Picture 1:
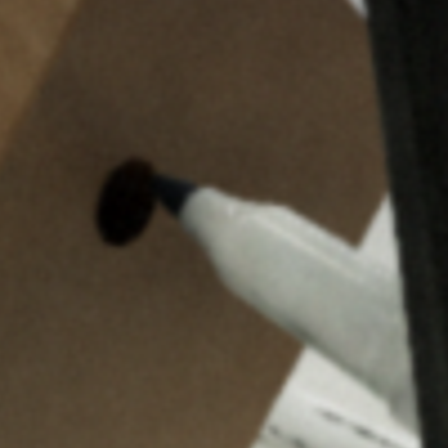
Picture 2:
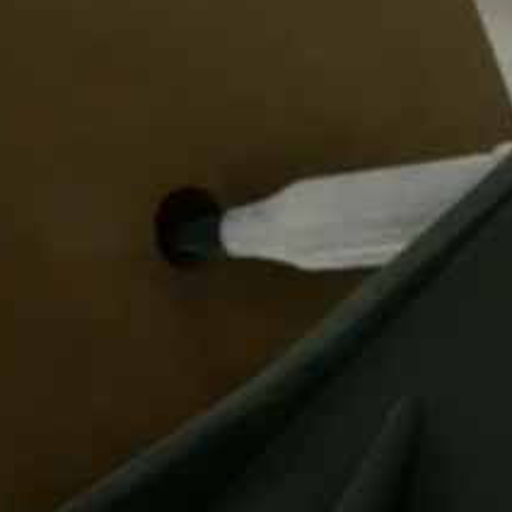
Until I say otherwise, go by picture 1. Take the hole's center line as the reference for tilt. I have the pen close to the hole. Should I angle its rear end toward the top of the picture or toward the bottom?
Top

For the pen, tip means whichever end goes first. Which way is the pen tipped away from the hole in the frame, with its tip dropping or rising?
rising

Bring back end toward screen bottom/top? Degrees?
Toward screen top, 12°

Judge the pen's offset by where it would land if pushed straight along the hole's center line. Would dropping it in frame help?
Yes

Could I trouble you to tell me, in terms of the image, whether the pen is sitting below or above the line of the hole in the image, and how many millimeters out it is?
Above, 2.7 mm

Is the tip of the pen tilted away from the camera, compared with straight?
Yes

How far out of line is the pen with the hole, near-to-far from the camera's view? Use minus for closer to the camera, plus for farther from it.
+1.0 mm

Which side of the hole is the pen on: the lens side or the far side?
the far side
